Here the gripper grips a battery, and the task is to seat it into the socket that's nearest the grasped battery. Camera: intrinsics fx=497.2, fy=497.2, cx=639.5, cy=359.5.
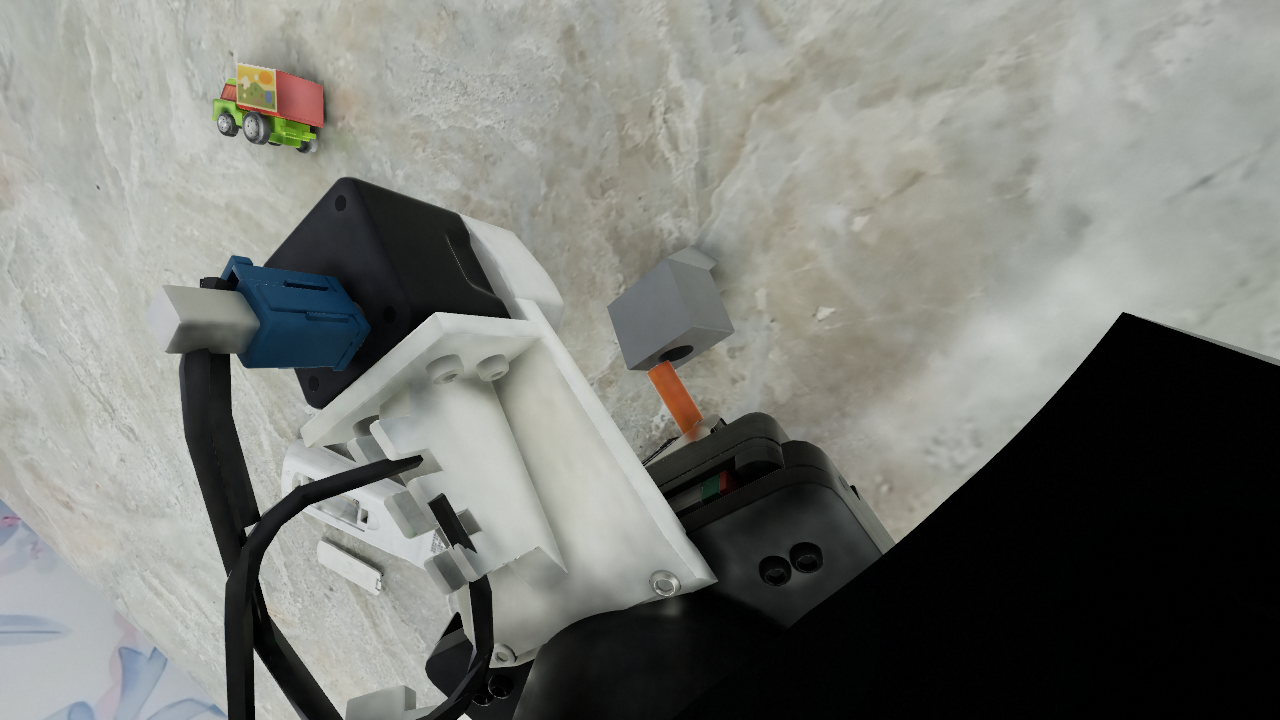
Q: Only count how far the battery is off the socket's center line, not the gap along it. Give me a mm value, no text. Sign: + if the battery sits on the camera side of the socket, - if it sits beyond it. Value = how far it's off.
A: 6.8

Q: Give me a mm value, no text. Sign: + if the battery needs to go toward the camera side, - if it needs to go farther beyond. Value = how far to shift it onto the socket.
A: -6.8

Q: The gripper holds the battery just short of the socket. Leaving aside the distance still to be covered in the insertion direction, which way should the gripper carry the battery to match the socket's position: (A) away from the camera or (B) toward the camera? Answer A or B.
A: A

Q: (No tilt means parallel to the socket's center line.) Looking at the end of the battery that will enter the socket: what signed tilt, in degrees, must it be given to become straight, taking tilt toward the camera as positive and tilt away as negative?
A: -14°

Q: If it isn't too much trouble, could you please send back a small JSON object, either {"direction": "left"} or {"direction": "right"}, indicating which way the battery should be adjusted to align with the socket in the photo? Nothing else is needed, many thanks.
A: {"direction": "right"}

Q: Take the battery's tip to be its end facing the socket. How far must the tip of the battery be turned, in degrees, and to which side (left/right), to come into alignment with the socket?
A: 11 degrees, right
